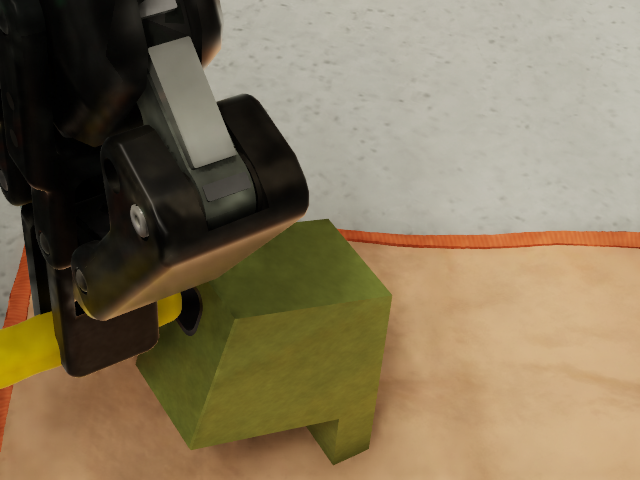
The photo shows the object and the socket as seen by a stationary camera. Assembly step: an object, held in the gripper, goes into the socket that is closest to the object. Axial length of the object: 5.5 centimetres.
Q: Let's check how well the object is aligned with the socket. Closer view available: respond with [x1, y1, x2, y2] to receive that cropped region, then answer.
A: [0, 110, 270, 380]
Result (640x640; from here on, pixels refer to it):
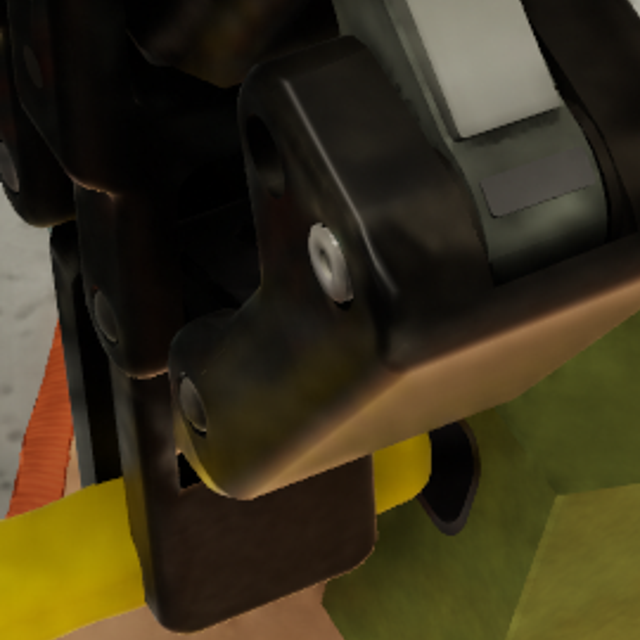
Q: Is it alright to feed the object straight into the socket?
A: Not yet. Swing the object's back end 13° toward the top of the picture and 11° toward the viewer, pivoting on its leading end. Shift the object 2.9 mm toward the bottom of the picture and 2.9 mm away from the viewer. Then push it straight in.
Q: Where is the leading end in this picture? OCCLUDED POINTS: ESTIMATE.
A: [416, 430]
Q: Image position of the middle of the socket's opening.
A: [439, 457]
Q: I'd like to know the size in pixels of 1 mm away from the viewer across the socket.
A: 5.1
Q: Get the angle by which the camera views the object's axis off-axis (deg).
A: 72
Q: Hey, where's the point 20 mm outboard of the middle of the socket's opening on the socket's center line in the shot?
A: [258, 482]
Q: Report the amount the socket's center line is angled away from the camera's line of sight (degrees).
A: 60
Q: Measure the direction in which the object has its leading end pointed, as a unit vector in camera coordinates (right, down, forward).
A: [0.85, -0.33, 0.41]
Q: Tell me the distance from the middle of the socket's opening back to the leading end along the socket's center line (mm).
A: 3.7
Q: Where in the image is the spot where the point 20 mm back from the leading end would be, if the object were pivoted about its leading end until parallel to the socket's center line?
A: [233, 455]
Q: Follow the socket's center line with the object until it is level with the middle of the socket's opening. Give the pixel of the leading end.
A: [449, 426]
